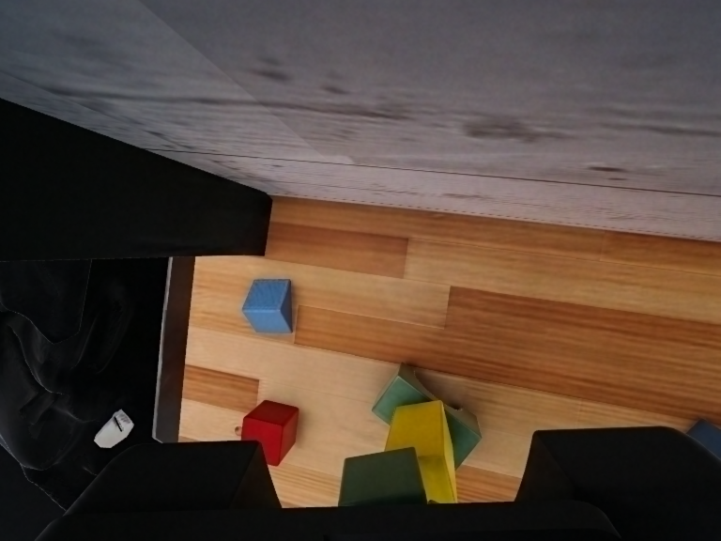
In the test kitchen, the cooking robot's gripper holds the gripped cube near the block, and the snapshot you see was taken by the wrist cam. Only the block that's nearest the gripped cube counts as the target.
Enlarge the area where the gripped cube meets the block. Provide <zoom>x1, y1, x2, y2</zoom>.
<zoom>280, 331, 490, 541</zoom>
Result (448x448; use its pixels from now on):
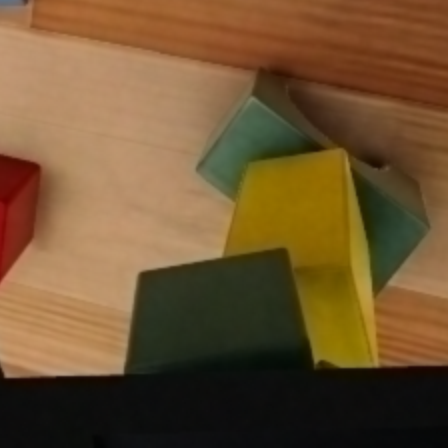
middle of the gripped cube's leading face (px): [225, 330]
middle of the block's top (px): [296, 339]
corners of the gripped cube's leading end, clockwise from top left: [135, 269], [287, 243], [315, 392], [164, 417]
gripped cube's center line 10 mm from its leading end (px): [228, 365]
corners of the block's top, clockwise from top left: [213, 280], [349, 264], [382, 402], [244, 412]
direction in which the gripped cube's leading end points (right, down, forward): [0.03, -0.02, 1.00]
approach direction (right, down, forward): [0.21, -0.05, 0.98]
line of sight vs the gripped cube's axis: 32°
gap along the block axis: 14.4 mm
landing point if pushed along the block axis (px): [235, 287]
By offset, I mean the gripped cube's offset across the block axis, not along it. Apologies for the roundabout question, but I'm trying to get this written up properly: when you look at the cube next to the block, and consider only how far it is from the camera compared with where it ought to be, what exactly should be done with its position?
Move it farther from the camera
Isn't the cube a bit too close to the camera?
Yes
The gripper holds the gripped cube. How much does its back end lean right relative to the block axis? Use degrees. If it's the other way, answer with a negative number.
10
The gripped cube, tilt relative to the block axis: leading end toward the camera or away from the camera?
away
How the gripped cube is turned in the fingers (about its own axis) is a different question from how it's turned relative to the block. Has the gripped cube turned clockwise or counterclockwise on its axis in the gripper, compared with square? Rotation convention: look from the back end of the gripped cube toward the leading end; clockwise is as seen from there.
counterclockwise
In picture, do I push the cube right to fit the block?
Yes
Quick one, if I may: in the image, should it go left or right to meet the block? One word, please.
right
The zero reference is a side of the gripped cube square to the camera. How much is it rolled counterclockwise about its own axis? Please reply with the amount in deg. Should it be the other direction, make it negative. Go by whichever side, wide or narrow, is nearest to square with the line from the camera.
7
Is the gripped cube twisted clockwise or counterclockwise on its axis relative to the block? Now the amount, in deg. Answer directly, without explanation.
clockwise, 3°
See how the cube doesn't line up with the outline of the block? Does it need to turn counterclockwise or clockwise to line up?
counterclockwise
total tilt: 10°
